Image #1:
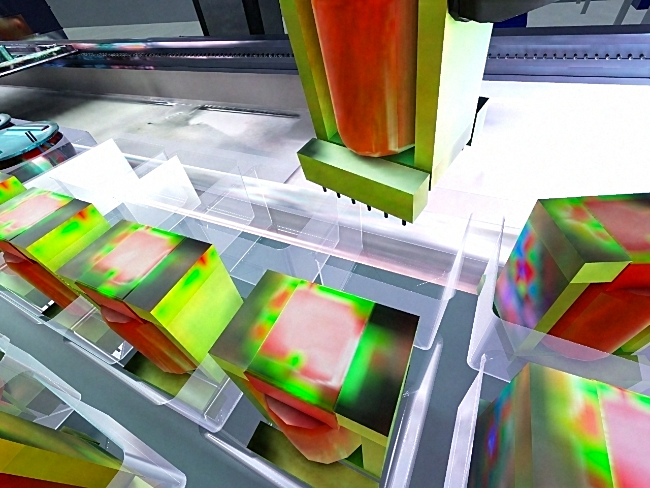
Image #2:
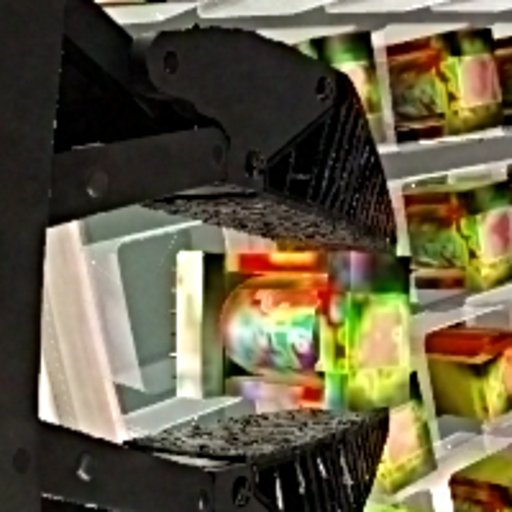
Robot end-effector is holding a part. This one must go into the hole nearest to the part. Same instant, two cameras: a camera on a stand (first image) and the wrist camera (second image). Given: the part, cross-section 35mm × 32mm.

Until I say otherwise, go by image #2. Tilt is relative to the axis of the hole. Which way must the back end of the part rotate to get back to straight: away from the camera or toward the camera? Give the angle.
Toward the camera, 10°

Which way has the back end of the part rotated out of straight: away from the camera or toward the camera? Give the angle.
Away from the camera, 10°

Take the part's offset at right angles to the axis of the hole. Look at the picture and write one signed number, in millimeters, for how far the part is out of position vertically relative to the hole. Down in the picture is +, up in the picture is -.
+4.4 mm

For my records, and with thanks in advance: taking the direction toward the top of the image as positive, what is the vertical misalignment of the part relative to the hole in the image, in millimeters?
-4.4 mm

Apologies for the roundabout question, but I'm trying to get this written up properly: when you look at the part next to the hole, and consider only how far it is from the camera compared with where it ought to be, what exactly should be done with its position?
Move it farther from the camera

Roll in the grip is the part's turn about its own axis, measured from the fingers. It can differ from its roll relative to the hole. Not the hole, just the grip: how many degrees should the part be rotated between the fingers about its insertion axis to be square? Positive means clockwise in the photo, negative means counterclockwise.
2°

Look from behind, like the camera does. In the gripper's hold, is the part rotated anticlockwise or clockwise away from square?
It's rotated anticlockwise by 2 degrees.

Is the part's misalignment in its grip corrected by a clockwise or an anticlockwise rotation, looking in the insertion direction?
Clockwise

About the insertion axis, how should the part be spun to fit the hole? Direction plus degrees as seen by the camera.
CCW 14°

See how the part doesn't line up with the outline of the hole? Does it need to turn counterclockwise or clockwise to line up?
counterclockwise

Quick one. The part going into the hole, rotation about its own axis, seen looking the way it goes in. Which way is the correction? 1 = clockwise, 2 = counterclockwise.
2
